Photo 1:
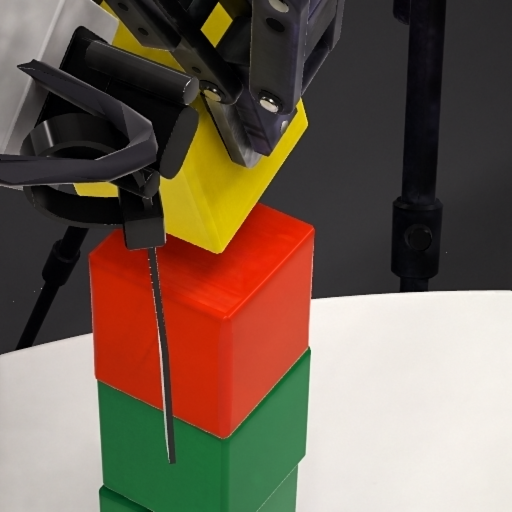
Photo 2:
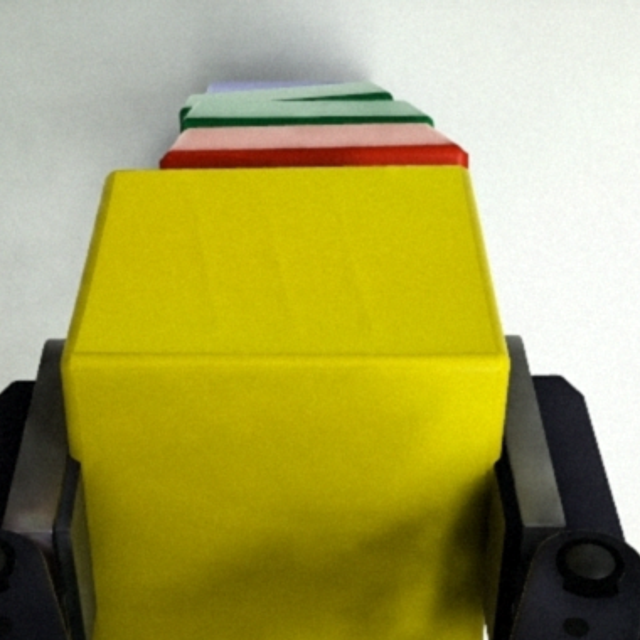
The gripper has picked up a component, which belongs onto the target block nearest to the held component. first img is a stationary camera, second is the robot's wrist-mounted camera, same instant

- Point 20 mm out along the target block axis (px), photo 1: x=202, y=185
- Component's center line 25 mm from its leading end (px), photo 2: x=289, y=418
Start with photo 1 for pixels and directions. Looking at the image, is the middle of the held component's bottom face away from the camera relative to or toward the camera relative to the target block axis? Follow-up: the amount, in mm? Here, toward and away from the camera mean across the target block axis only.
4.6 mm away
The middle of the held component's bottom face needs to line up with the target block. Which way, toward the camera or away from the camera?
Toward
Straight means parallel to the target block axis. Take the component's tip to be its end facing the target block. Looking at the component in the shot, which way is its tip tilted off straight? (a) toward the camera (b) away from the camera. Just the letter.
b
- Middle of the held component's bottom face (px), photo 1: x=192, y=160
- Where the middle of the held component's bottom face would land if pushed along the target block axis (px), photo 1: x=193, y=228
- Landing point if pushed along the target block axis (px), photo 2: x=286, y=285
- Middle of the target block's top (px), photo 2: x=315, y=299
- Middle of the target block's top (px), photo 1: x=202, y=238
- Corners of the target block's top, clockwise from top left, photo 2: x=156, y=151, x=469, y=144, x=466, y=439, x=168, y=445
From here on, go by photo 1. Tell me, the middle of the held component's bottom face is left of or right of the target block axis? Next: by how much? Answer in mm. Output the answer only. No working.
2.6 mm left
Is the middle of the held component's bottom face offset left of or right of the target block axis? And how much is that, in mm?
2.6 mm left
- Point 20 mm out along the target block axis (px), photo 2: x=319, y=325
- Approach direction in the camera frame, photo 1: [-0.01, 0.76, 0.65]
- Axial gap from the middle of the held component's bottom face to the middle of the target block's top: 25.7 mm
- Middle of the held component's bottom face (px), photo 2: x=287, y=318
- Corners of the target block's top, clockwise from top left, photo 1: x=84, y=253, x=179, y=167, x=317, y=224, x=228, y=317
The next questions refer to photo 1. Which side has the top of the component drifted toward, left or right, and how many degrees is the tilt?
Left, 11.3°
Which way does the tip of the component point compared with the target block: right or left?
Right
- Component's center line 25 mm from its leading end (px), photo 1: x=174, y=107
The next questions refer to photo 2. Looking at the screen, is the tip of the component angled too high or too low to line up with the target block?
Too high
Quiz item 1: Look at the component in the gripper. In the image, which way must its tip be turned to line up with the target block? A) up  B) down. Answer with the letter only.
B
